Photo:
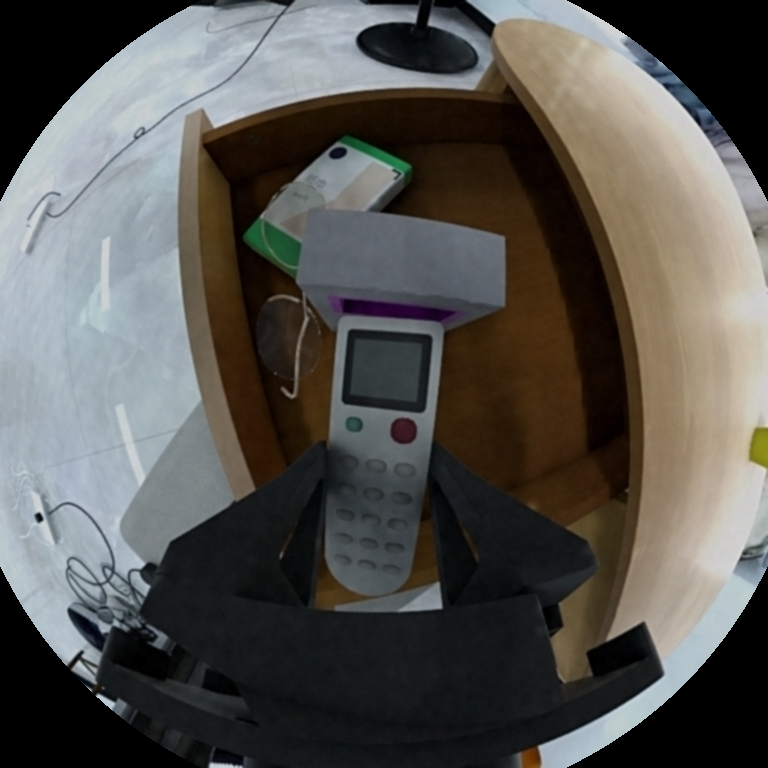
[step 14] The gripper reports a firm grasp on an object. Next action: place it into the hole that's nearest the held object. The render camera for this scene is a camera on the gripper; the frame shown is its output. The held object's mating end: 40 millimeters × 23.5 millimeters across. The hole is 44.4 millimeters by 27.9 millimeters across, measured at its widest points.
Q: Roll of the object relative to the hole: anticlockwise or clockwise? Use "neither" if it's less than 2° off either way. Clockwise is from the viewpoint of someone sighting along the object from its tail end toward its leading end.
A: anticlockwise
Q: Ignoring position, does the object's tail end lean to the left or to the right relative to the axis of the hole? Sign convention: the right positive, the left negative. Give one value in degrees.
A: -0.3
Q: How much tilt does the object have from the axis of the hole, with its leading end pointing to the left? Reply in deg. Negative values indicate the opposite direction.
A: -0.3
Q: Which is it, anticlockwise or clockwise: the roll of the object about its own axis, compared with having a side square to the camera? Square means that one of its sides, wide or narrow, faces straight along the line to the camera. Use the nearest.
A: anticlockwise
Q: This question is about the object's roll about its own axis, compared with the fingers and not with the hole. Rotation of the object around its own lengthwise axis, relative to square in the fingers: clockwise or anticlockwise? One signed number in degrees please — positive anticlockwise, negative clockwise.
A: 11.8
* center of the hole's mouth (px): x=395, y=311
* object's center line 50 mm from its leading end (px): x=383, y=444
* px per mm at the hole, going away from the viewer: 0.5
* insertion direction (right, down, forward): [0.09, -0.99, -0.05]
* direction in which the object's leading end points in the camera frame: [0.09, -0.99, -0.04]
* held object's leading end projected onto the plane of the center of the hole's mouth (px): x=395, y=311
